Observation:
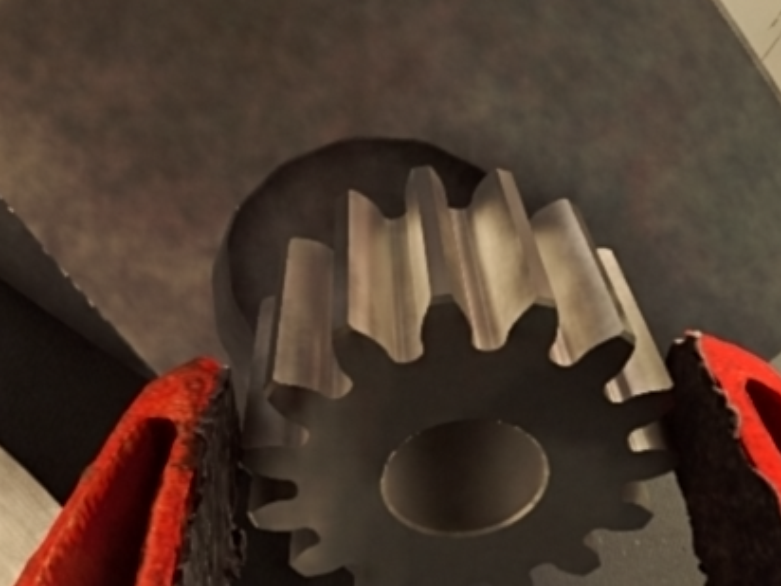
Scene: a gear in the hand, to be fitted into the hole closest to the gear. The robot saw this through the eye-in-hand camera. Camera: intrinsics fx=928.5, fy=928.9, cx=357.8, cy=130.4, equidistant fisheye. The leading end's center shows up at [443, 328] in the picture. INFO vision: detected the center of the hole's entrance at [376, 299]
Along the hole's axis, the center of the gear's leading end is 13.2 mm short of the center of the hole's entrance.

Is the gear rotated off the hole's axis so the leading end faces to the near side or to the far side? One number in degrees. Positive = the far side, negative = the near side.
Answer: -13

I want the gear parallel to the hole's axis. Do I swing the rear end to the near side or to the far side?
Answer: near side

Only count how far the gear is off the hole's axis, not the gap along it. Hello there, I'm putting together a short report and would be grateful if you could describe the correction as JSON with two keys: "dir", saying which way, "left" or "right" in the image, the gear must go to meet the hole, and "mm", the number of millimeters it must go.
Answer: {"dir": "left", "mm": 7.6}
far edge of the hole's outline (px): [397, 442]
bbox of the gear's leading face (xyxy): [261, 164, 621, 459]
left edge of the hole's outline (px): [213, 319]
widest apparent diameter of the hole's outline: 330 px
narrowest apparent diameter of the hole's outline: 305 px
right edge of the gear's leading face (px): [622, 302]
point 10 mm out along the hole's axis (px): [378, 328]
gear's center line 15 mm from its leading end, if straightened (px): [455, 384]
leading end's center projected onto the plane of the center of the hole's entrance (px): [434, 289]
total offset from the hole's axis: 7.6 mm
